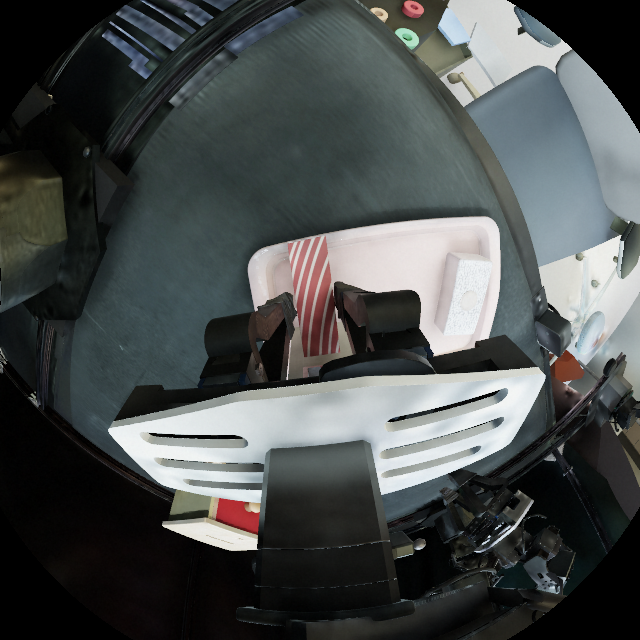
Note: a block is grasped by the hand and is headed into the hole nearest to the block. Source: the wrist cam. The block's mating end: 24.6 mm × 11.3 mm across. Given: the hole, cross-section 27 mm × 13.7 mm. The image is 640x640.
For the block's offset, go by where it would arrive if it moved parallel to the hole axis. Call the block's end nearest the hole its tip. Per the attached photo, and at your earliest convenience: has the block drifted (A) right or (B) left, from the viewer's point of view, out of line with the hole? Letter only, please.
B
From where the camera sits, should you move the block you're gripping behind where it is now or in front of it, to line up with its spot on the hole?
In front
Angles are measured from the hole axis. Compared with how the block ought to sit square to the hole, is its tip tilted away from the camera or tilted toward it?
Toward it
